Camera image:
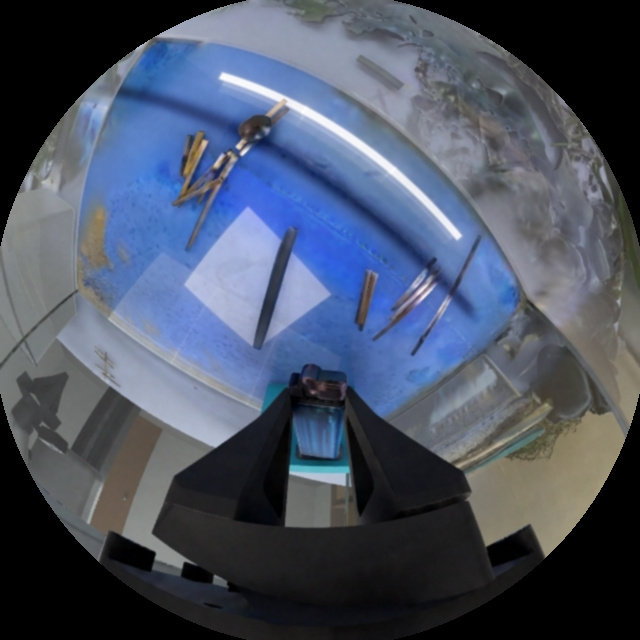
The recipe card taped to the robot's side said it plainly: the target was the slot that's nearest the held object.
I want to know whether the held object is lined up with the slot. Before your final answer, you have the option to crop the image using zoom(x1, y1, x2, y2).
zoom(270, 340, 390, 460)
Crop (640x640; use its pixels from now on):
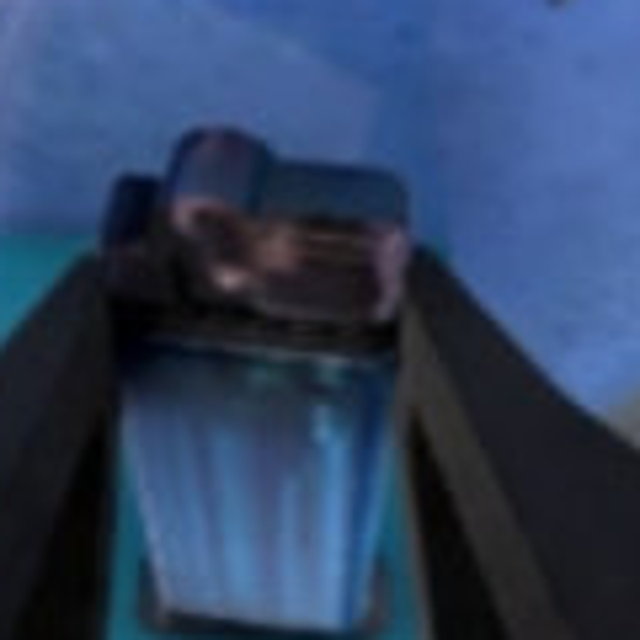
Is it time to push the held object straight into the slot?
Not yet. Turn the held object 7° counterclockwise, as seen from its tail end. Then push it straight in.
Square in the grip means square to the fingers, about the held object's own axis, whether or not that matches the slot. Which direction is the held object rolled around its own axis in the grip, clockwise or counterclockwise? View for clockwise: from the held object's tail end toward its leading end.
Clockwise
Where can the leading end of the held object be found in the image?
(262, 593)
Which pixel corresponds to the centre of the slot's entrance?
(264, 595)
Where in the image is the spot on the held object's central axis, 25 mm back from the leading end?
(260, 513)
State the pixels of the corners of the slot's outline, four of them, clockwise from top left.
(163, 553), (369, 558), (370, 635), (155, 629)
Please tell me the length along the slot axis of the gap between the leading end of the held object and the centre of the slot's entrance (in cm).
0.13
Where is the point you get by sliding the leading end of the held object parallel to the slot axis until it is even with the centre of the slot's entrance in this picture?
(262, 597)
